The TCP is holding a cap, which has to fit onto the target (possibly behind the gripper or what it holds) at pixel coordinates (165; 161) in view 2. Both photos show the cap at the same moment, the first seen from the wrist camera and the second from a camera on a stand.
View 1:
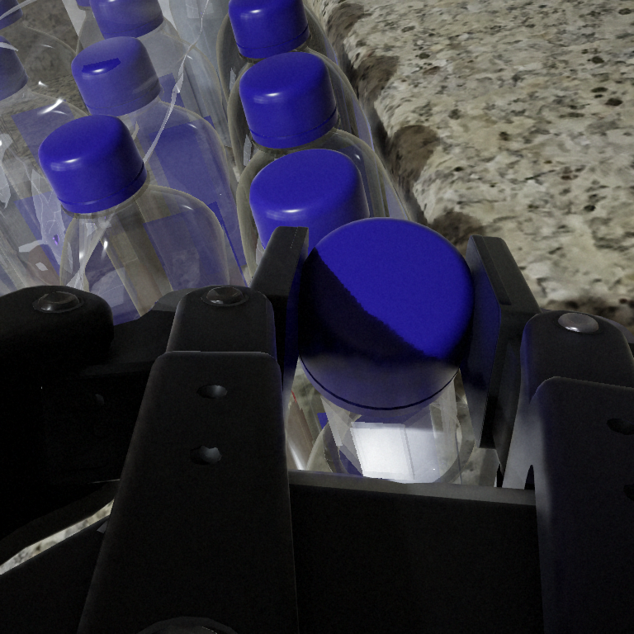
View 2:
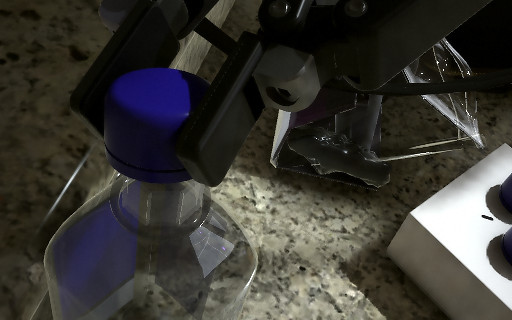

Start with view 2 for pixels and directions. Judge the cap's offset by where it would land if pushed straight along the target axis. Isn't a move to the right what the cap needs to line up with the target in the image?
Yes
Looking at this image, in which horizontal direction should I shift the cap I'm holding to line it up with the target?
To the right.
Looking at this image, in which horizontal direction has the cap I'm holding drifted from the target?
To the left.
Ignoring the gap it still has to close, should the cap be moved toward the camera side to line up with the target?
No
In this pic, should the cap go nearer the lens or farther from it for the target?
Farther
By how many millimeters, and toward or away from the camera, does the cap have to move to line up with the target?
3 mm away from the camera.
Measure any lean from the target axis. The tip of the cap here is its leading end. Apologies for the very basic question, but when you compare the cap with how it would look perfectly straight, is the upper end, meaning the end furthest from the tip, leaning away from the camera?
Yes
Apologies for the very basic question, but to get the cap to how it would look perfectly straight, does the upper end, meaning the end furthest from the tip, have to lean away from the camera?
No
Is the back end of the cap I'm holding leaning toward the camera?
No.
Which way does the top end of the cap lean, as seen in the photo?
Left
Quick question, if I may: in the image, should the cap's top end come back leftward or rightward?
It should come back 3° rightward.
